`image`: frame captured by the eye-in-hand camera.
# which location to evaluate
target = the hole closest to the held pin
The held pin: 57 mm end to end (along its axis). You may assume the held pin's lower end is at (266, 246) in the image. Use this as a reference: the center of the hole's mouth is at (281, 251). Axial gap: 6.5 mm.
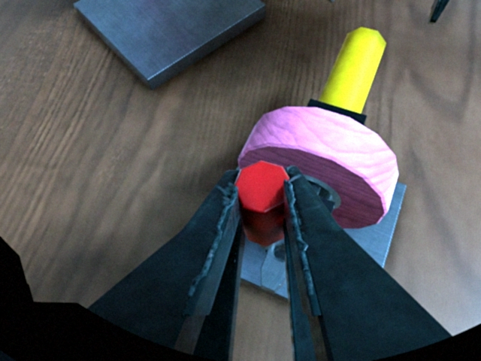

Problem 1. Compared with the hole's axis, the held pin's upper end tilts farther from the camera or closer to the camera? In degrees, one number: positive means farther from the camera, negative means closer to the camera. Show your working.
If it were straight, the held pin would be seen about 17° from end-on
It's seen about 16° from end-on
Its upper end leans 17 - 16 = 1° closer to the camera, so its bottom points farther from the camera
So: -1
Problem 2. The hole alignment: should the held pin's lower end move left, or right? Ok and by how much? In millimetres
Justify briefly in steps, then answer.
Bottom at (266, 246), hole at (281, 251)
Gap along the axis ≈ 6.5 mm
Pushed straight in, it lands at (266, 251)
Its miss has a component of 15.3 px left
Scale that way ≈ 2.41 px/mm
Offset = 15.3 / 2.41 = 6.3 mm
So: 6.3 mm right
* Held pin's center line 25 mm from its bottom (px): (265, 226)
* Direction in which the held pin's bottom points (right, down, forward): [0.08, 0.45, 0.89]
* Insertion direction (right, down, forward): [0.06, 0.45, 0.89]
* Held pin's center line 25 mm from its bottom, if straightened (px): (266, 225)
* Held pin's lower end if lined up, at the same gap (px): (282, 246)
